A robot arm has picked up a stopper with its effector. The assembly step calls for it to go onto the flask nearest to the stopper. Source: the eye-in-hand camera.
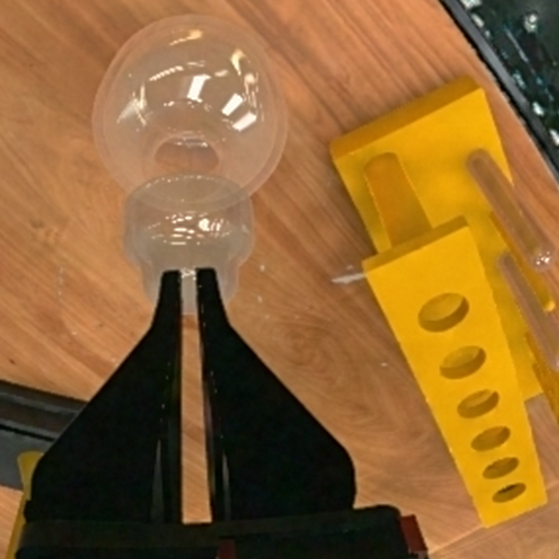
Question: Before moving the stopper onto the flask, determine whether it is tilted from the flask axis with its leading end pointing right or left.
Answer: left

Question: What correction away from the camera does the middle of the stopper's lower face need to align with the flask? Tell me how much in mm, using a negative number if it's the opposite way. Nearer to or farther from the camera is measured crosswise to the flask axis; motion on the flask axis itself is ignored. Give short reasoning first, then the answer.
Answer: Leading end at [187, 209], flask at [186, 167]
Gap along the axis ≈ 26.4 mm
Pushed straight on, it lands at [190, 166]
Its miss has a component of 1.4 px closer to the camera
Scale that way ≈ 2.58 px/mm
Offset = 1.4 / 2.58 = 0.5 mm
Final answer: 0.5

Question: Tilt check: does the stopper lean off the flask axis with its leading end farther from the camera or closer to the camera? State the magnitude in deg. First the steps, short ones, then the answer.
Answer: If it were straight, the stopper would be seen about 33° from end-on
It's seen about 55° from end-on
Its tail end leans 55 - 33 = 22° farther from the camera, so its leading end points closer to the camera
Final answer: closer, 22°

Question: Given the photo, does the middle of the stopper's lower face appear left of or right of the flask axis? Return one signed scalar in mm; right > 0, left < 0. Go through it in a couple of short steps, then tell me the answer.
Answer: Leading end at [187, 209], flask at [186, 167]
Gap along the axis ≈ 26.4 mm
Pushed straight on, it lands at [190, 166]
Its miss has a component of 4.6 px right
Scale that way ≈ 2.98 px/mm
Offset = 4.6 / 2.98 = 1.5 mm
Final answer: 1.5
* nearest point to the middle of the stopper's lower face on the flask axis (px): [182, 211]
